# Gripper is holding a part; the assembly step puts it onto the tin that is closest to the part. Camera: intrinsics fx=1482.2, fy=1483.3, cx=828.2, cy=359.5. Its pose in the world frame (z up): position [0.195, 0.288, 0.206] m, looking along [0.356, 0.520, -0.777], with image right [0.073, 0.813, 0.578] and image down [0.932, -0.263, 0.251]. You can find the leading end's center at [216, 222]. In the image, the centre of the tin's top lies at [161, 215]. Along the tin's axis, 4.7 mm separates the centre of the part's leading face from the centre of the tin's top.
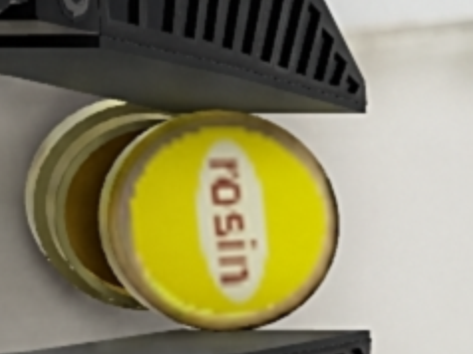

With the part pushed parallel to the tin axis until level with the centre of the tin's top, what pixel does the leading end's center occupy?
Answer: [208, 216]
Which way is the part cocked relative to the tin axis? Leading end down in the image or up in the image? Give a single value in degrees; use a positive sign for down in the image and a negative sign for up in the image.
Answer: 11
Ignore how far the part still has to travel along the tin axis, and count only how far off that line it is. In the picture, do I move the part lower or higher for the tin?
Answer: Move it higher in the picture.
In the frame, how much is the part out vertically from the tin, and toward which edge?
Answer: 0.8 mm, toward the bottom edge
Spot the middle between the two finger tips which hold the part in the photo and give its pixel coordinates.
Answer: [271, 222]
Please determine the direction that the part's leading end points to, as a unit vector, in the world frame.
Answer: [0.19, -0.02, -0.98]
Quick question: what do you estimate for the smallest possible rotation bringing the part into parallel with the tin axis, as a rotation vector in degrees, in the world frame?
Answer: [1, 11, 0]
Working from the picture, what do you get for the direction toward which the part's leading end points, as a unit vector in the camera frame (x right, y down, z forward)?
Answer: [-0.57, -0.06, 0.82]
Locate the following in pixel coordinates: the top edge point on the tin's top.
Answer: [147, 118]
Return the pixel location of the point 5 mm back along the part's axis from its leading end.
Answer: [225, 221]
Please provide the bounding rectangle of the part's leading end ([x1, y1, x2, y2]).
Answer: [98, 114, 326, 329]
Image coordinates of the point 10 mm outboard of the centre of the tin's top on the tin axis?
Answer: [178, 228]
